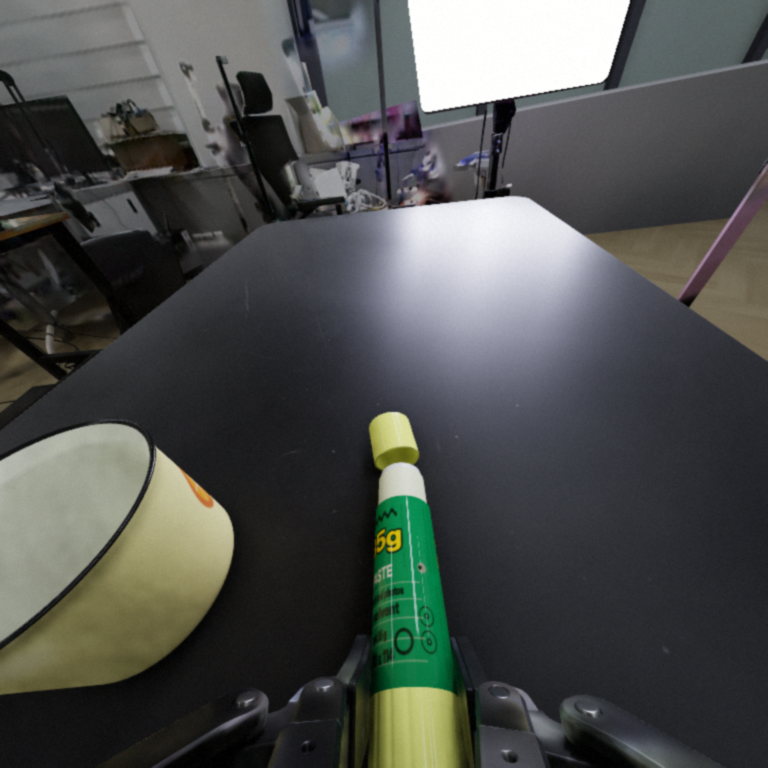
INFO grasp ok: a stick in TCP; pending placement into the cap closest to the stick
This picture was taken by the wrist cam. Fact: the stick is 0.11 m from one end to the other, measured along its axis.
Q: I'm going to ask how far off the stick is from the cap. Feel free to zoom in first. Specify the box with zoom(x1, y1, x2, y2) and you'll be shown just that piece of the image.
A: zoom(260, 360, 560, 660)
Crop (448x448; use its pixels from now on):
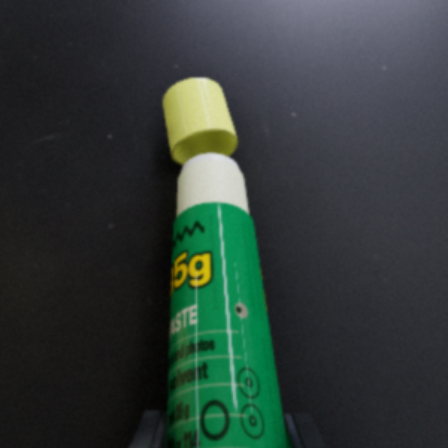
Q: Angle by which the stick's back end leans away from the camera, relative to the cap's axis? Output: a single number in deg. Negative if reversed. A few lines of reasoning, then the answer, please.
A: If it were straight, the stick would be seen about 62° from end-on
It's seen about 49° from end-on
Its back end leans 62 - 49 = 13° nearer to the camera, so its leading end points further from the camera
Final answer: -13
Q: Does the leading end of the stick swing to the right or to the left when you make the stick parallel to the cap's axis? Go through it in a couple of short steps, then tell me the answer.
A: Leading end at (210, 173)
50 mm back along its center line: (217, 300)
If it were straight, that would be at (242, 310)
The difference has a component of 21.3 px to the left
At about 3.1 px/mm, that's 21.3 / 3.1 = 6.9 mm
Its back end leans asin(6.9 / 50) = 8° that way, so its leading end points to the right
Final answer: Left
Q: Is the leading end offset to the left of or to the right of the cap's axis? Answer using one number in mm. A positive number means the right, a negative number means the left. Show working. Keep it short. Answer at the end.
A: Leading end at (210, 173), cap at (204, 149)
Gap along the axis ≈ 12.7 mm
Pushed straight in, it lands at (204, 146)
Its miss has a component of 0.2 px to the left
Scale that way ≈ 2.27 px/mm
Offset = 0.2 / 2.27 = 0.1 mm
Final answer: -0.1
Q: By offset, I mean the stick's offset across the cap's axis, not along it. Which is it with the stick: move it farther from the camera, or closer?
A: Move it farther from the camera, 2.0 mm.
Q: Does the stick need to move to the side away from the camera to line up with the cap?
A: Yes
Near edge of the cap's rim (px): (200, 132)
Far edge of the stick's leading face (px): (213, 192)
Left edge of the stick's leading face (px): (181, 176)
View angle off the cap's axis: 59°
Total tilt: 16°
